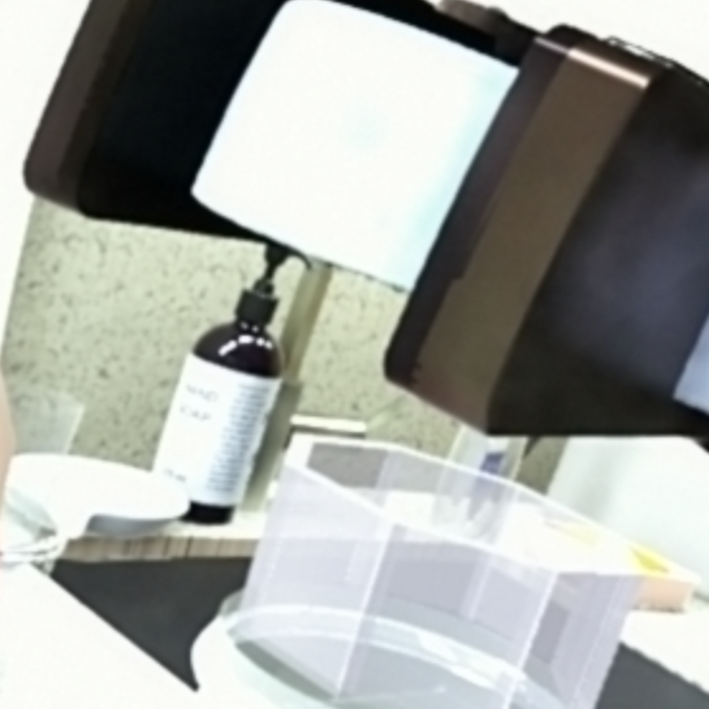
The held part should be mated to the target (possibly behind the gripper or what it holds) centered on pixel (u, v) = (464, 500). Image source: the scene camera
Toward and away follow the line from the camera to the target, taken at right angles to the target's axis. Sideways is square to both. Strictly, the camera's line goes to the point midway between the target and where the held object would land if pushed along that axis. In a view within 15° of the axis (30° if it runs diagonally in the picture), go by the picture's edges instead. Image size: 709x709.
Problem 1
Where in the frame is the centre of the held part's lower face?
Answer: (403, 268)

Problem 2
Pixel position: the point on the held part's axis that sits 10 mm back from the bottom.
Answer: (467, 137)

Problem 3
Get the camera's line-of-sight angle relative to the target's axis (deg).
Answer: 79

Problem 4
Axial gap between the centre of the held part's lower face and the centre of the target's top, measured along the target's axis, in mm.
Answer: 13 mm

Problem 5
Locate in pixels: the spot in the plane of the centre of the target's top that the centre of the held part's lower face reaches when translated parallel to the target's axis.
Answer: (338, 439)

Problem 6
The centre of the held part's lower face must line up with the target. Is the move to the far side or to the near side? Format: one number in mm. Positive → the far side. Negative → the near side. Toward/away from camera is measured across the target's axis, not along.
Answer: -7

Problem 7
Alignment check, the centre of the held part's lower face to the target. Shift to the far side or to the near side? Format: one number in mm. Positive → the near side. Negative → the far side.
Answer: 7

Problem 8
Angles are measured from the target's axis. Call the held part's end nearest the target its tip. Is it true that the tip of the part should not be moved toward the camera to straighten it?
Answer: No

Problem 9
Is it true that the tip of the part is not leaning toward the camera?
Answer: Yes

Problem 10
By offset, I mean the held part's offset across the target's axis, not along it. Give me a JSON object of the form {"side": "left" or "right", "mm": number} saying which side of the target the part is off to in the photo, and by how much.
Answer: {"side": "left", "mm": 10}

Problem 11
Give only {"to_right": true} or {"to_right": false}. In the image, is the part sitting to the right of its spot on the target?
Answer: {"to_right": false}

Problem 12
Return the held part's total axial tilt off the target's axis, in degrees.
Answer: 3
